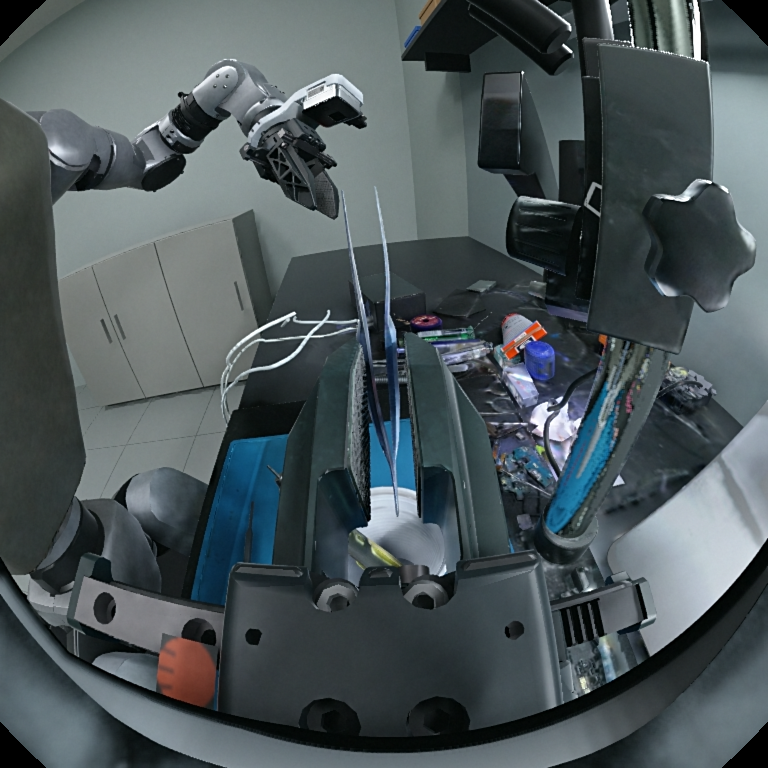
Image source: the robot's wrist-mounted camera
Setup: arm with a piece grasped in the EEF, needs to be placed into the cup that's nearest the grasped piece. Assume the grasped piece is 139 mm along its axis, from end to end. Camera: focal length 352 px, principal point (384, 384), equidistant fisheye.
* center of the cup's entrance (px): (382, 540)
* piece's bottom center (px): (397, 510)
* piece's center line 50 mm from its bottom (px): (390, 442)
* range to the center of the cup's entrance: 17.9 cm
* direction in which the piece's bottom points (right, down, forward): [0.09, 0.78, 0.62]
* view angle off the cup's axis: 31°
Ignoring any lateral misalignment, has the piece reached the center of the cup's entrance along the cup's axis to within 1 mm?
no
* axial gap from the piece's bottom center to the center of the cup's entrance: 12 mm
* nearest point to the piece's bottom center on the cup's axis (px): (379, 527)
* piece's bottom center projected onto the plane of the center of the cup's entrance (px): (399, 523)
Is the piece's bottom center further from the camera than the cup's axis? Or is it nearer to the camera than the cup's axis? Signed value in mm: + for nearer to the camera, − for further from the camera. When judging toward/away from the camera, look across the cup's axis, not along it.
-8
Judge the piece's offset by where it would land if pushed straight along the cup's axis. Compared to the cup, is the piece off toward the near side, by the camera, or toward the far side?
Toward the far side, 8 mm.
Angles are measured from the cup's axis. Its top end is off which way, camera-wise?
Toward the camera.
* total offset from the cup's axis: 13 mm
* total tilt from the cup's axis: 4°
